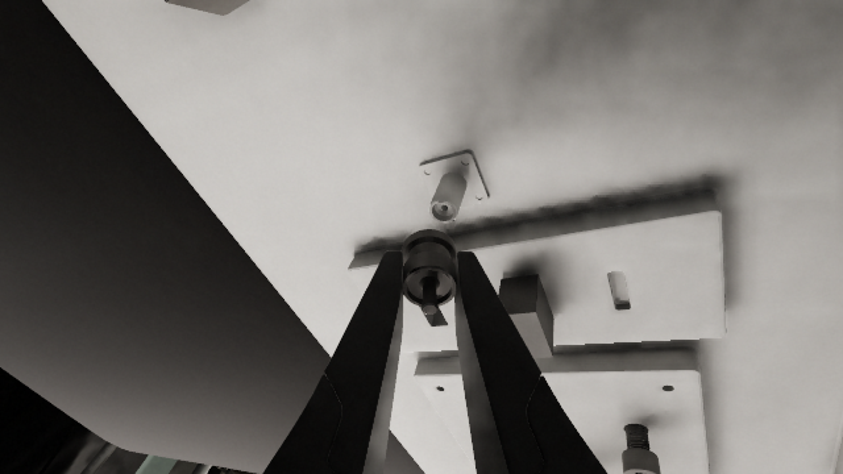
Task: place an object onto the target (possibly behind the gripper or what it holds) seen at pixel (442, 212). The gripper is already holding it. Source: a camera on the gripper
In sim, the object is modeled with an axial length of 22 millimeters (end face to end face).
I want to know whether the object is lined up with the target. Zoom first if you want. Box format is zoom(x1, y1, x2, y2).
zoom(330, 170, 530, 370)
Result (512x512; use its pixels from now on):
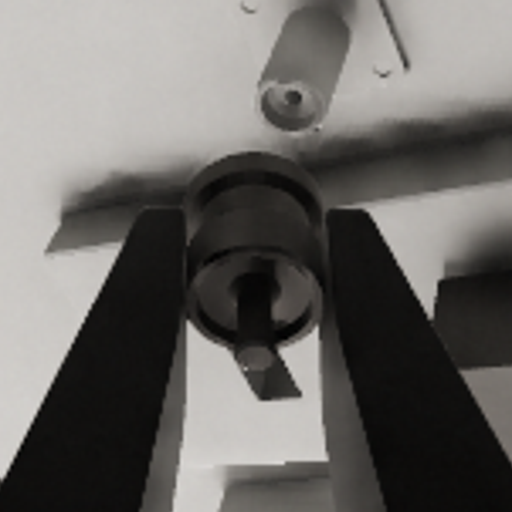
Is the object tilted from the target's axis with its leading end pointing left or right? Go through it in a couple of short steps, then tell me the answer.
Leading end at (253, 207)
20 mm back along its center line: (255, 340)
If it were straight, that would be at (199, 348)
The difference has a component of 49.6 px right
At about 11.13 px/mm, that's 49.6 / 11.13 = 4.5 mm
Its rear end leans asin(4.5 / 20) = 13° that way, so its leading end points left
Final answer: Left
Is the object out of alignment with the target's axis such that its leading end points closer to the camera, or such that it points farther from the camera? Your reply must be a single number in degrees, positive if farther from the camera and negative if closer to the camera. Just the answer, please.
+9
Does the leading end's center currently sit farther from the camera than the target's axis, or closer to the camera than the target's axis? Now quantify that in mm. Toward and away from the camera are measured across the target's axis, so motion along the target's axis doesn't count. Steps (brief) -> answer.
Leading end at (253, 207), target at (288, 108)
Gap along the axis ≈ 10.6 mm
Pushed straight on, it lands at (276, 146)
Its miss has a component of 40.3 px farther from the camera
Scale that way ≈ 7.04 px/mm
Offset = 40.3 / 7.04 = 5.7 mm
Final answer: Farther, 5.7 mm
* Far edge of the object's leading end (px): (235, 259)
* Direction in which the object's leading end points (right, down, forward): [0.00, -0.57, 0.82]
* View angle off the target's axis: 38°
